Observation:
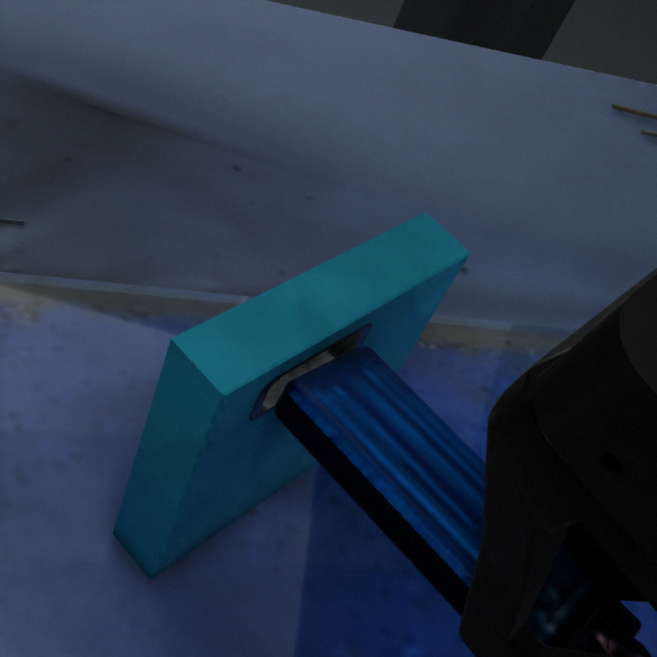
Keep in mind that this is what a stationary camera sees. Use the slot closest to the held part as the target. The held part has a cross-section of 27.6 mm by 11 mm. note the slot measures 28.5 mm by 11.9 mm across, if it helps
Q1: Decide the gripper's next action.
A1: Turn the held part 6.9 degrees anticlockwise, as seen from its tail end. Then guide it straight in.

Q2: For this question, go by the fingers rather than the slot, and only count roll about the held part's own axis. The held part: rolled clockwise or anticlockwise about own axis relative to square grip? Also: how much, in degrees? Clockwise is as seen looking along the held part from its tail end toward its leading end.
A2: 9.9 degrees clockwise

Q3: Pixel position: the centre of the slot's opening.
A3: (312, 370)

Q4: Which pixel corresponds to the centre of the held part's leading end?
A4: (317, 373)

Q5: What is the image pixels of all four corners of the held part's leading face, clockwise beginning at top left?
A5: (284, 379), (365, 338), (347, 368), (266, 411)

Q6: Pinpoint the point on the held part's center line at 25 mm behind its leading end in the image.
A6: (399, 458)

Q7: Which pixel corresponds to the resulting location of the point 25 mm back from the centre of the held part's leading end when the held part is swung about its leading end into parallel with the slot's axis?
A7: (399, 457)

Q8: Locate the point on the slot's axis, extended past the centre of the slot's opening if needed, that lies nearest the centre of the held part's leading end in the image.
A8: (316, 374)

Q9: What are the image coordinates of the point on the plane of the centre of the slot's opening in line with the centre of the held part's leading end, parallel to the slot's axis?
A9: (313, 369)
